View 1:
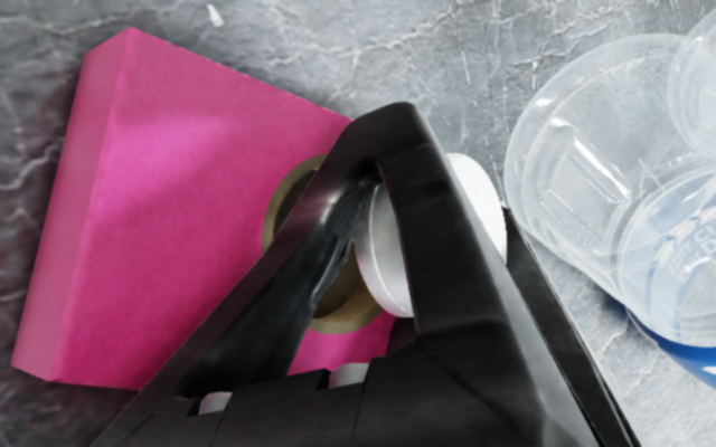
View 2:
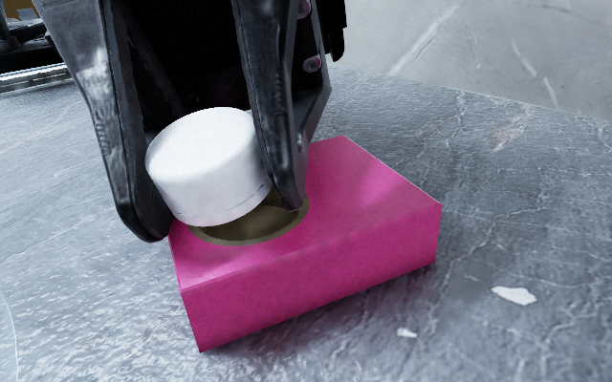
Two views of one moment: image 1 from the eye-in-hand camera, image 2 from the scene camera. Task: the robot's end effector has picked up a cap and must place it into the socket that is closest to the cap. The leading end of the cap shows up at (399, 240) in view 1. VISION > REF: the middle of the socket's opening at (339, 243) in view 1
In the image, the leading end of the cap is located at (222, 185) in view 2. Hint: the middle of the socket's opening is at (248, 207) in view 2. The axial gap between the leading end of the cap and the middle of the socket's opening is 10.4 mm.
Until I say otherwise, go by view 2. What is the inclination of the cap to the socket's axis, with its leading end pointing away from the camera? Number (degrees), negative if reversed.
11

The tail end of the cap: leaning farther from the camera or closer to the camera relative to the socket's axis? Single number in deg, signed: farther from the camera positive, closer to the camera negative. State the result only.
-11

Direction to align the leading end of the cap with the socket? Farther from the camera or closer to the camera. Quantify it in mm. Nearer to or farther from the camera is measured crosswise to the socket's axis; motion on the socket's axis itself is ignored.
farther, 2.9 mm

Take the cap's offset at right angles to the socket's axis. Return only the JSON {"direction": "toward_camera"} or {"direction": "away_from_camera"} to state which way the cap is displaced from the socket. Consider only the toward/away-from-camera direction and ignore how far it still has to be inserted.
{"direction": "toward_camera"}

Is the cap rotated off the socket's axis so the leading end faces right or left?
right

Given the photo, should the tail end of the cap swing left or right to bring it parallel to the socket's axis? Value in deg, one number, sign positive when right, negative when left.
10
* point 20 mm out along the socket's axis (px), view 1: (407, 241)
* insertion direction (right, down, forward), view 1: [-0.63, 0.04, 0.77]
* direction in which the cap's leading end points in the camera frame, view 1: [-0.79, 0.13, 0.59]
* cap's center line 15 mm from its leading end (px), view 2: (201, 142)
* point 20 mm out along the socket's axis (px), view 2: (237, 145)
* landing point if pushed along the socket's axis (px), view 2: (228, 216)
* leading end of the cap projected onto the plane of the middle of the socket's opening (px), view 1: (365, 241)
